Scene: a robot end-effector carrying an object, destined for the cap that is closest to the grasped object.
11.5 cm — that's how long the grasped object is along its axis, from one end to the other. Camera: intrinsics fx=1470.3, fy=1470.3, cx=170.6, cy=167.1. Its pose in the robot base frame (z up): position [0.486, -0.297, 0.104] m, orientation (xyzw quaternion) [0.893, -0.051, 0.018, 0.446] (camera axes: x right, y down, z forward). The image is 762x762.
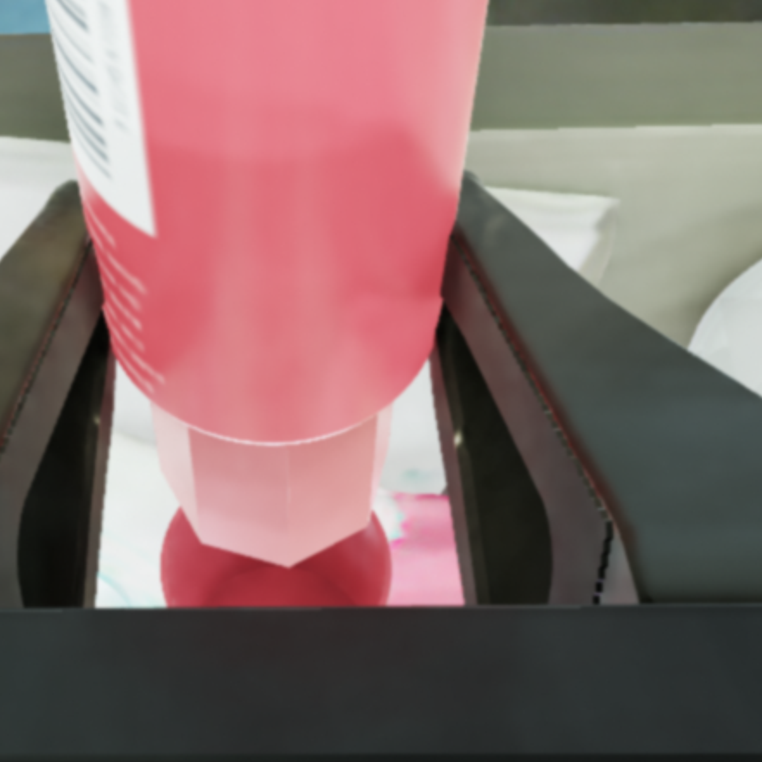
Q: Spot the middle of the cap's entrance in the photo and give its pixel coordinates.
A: [275, 562]
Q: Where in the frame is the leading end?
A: [274, 459]
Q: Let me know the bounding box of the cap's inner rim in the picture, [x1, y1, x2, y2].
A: [167, 464, 383, 668]
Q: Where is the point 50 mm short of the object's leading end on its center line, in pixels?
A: [269, 220]
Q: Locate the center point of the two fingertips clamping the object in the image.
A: [267, 217]
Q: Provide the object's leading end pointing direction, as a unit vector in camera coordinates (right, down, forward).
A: [0.06, 0.62, 0.78]
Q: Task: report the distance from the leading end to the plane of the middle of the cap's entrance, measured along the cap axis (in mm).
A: 37.7 mm
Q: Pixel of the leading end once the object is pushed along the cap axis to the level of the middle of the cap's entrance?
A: [280, 583]
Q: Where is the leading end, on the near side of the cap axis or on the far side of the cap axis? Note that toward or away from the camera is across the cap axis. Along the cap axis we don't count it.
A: near side
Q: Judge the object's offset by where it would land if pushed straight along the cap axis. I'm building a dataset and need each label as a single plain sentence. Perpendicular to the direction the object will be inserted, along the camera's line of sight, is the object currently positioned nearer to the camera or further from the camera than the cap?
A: It is positioned nearer to the camera.
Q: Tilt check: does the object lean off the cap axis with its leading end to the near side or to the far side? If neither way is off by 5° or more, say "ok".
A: ok
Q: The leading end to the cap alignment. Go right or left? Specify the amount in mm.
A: left, 0.6 mm
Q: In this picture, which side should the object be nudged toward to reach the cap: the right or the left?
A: It should be nudged toward the left.
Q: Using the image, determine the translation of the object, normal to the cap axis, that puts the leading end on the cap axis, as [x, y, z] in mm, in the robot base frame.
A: [-0.4, -0.1, -3.2]
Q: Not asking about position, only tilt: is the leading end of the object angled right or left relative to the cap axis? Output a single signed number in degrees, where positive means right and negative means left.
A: -1
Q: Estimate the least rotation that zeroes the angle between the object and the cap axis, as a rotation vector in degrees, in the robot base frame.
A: [0, 0, 1]
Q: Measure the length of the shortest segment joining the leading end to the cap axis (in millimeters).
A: 3.3 mm
